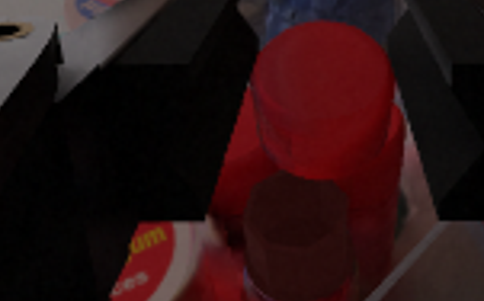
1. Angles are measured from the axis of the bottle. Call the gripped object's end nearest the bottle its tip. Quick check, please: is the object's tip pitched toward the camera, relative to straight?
No

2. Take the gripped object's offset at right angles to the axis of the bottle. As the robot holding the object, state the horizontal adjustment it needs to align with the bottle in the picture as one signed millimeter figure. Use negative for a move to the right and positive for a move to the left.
+7.0 mm

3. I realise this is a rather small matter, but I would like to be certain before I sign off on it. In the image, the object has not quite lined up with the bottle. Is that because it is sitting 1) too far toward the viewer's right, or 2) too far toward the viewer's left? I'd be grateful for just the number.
1

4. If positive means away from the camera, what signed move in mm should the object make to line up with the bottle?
-12.5 mm
